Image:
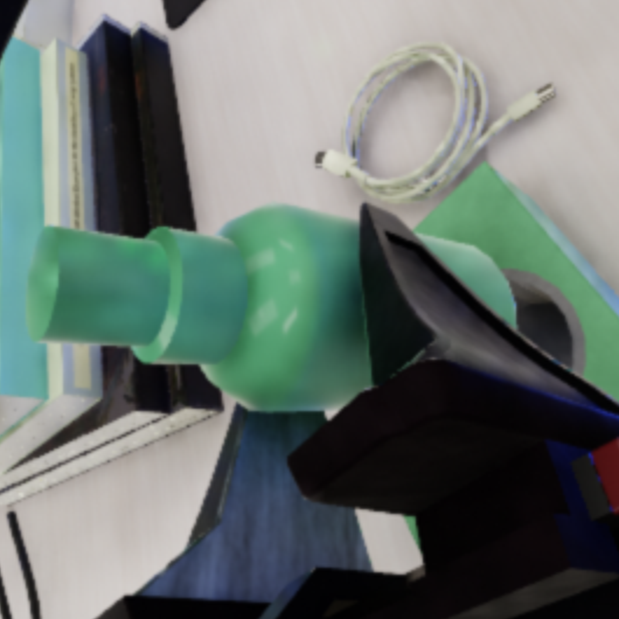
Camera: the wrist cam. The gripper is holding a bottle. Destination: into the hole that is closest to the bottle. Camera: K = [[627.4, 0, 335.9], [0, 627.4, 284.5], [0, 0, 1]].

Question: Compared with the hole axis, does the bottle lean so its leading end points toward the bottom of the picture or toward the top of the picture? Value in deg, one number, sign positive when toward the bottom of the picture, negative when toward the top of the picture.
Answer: -9.0
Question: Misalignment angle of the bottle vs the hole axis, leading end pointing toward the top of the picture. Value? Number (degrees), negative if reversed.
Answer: 9.0
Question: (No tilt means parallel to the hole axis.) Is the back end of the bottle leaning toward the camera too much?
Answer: No
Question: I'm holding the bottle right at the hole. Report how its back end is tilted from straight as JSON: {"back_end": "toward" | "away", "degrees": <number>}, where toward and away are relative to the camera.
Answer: {"back_end": "away", "degrees": 8.7}
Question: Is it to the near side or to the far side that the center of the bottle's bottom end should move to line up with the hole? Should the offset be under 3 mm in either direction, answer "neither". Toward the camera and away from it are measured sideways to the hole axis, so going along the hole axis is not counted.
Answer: Near side
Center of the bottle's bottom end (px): [451, 324]
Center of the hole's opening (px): [496, 353]
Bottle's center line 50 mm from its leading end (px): [314, 310]
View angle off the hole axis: 26.8 degrees
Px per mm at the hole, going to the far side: 2.9
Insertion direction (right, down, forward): [0.63, 0.22, 0.74]
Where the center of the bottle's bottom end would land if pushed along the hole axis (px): [490, 338]
